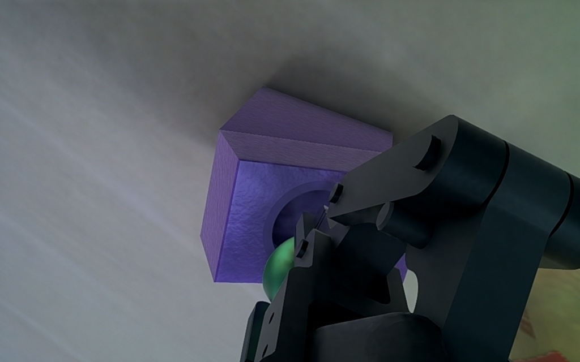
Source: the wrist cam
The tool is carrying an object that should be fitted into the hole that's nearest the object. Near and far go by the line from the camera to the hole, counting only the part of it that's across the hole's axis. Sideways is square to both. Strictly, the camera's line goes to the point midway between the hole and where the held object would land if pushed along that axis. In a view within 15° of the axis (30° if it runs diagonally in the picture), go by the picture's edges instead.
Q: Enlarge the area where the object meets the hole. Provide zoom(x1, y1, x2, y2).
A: zoom(160, 130, 390, 360)
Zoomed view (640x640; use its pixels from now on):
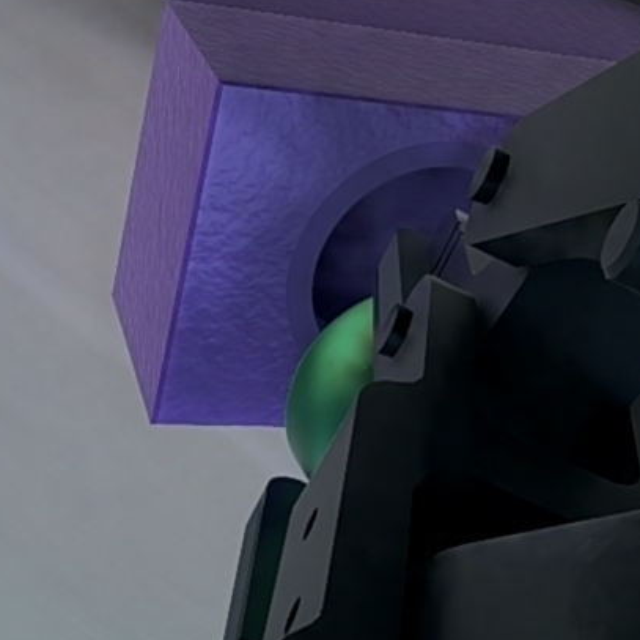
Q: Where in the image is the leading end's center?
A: (394, 389)
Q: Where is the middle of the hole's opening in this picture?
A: (427, 277)
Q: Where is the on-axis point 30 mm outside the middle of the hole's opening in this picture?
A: (513, 389)
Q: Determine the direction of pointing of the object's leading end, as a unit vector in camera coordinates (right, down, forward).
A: [-0.39, -0.37, 0.84]
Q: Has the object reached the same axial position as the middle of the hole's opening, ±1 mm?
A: No
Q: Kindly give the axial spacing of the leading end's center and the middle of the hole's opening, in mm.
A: 15.1
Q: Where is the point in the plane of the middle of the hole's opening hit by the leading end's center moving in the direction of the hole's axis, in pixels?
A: (359, 333)
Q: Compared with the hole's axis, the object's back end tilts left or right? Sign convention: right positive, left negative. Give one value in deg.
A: 3.4
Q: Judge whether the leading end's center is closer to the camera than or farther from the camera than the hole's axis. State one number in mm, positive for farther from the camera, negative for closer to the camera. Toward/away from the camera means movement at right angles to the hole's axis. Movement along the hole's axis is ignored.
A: 1.1
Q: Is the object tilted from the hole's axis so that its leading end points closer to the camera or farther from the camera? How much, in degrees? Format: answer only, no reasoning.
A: 3.6 degrees closer
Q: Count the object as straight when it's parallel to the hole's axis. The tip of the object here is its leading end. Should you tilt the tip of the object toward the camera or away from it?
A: away
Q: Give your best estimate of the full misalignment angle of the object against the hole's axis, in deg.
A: 5.0
